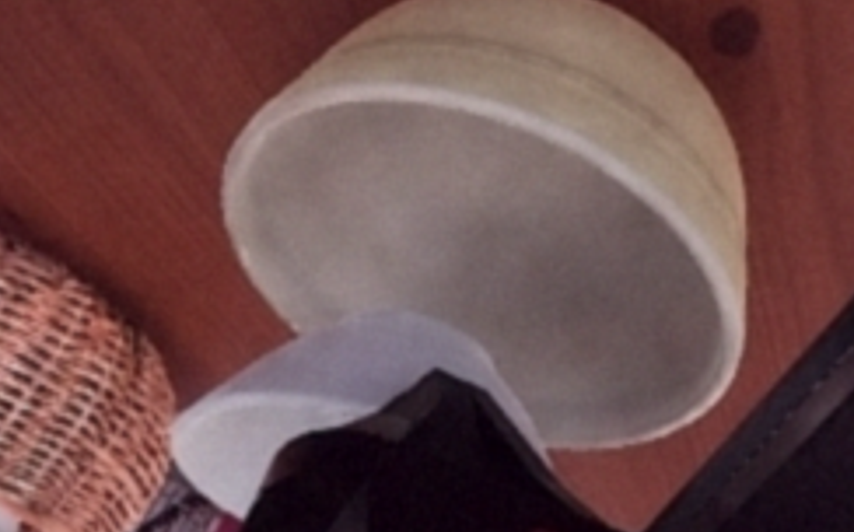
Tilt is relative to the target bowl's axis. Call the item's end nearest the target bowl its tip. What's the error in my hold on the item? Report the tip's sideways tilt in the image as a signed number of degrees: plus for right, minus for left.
-8°

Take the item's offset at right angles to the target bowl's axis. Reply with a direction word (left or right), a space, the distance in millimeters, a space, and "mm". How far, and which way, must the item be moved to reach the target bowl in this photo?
right 3.9 mm

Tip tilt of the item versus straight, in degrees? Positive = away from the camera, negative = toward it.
+3°

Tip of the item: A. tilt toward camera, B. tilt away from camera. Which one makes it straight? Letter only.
A

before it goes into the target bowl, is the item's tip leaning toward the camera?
no

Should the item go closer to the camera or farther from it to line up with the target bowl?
Closer
